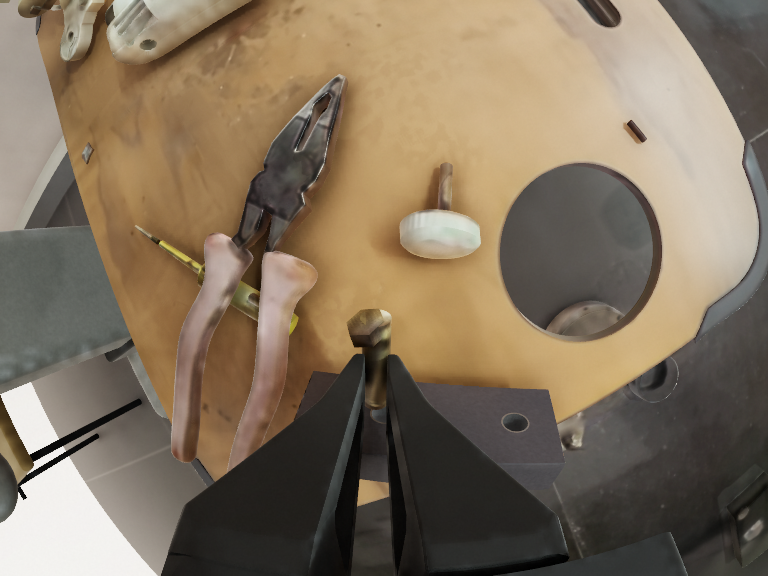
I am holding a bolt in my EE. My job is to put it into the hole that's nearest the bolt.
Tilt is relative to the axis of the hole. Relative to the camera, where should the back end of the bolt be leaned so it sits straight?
Away from the camera

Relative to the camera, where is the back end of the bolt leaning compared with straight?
Toward the camera

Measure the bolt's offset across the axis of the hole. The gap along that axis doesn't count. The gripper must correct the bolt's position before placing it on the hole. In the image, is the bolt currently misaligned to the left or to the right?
To the left

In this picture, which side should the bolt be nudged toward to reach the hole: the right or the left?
It should be nudged toward the right.

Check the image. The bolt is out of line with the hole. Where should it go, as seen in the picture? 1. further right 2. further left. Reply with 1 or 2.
1

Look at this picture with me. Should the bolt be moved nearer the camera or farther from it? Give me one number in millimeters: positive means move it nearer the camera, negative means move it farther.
-2.1 mm
